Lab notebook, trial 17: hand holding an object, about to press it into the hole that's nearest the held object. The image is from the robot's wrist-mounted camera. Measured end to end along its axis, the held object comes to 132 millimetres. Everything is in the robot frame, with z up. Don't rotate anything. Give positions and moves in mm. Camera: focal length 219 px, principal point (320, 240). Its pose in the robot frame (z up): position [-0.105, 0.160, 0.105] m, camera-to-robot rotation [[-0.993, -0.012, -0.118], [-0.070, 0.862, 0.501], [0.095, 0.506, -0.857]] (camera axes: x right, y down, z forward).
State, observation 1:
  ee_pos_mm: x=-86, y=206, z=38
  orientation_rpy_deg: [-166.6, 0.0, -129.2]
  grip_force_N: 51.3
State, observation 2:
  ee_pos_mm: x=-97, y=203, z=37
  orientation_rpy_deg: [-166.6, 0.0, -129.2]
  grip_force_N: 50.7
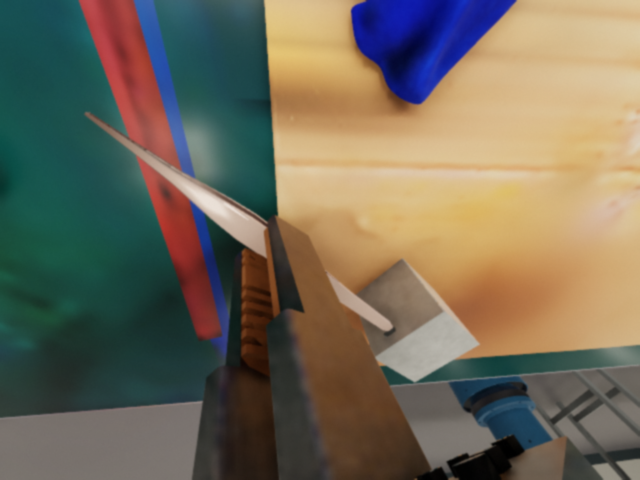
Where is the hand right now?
x=-97, y=203, z=37

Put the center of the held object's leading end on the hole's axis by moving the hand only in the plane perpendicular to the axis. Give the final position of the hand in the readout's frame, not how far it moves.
x=-96, y=204, z=38
